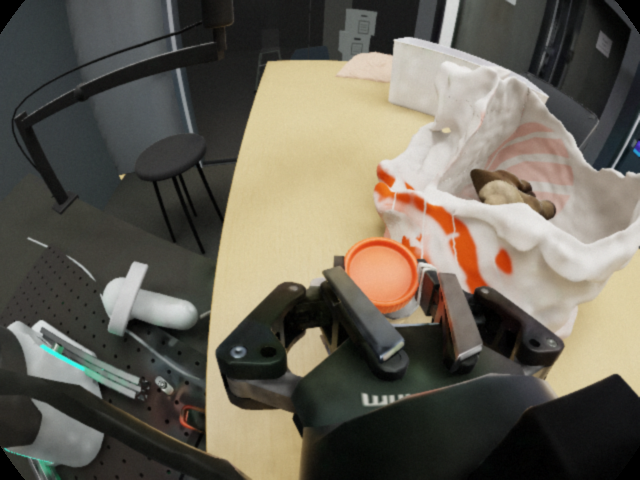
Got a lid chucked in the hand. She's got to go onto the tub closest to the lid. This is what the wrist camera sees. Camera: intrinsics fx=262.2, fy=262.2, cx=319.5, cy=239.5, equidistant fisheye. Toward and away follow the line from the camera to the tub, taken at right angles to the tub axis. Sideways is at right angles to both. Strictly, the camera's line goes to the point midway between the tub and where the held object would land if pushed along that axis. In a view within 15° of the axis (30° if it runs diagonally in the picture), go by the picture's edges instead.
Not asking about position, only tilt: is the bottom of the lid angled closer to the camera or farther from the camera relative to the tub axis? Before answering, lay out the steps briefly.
If it were straight, the lid would be seen about 35° from end-on
It's seen about 30° from end-on
Its top leans 35 - 30 = 5° closer to the camera, so its bottom points farther from the camera
=> farther
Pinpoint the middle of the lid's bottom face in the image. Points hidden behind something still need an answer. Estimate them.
(379, 276)
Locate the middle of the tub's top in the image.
(392, 290)
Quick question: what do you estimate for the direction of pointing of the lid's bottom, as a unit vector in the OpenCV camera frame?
[0.01, 0.59, 0.81]
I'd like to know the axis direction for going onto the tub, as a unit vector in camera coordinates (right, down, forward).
[-0.04, 0.65, 0.76]
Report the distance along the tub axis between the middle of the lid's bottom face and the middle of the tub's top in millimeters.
17.4 mm
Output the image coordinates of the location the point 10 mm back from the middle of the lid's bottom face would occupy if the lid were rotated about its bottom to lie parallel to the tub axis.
(383, 268)
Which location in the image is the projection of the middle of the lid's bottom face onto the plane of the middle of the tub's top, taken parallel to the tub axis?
(374, 289)
